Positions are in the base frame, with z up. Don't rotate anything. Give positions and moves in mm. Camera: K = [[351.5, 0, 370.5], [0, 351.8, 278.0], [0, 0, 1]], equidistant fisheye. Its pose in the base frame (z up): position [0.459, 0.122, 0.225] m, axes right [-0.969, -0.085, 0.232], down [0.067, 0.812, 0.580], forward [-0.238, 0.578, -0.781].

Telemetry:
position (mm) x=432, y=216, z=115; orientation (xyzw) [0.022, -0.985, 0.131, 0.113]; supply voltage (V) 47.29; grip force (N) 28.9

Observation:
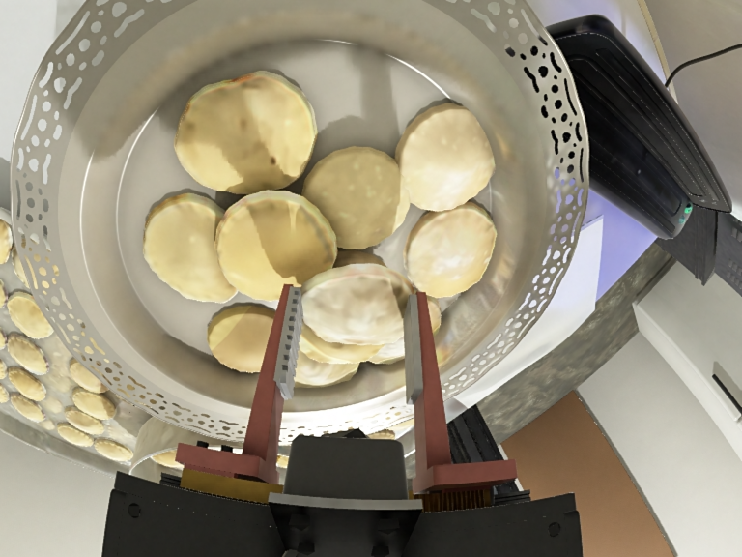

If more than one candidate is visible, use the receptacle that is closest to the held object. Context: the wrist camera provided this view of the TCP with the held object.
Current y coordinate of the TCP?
216 mm
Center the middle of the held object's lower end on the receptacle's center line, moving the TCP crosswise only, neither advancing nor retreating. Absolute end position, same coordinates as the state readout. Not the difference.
x=452, y=203, z=115
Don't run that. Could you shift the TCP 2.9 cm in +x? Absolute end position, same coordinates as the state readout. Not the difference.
x=461, y=216, z=115
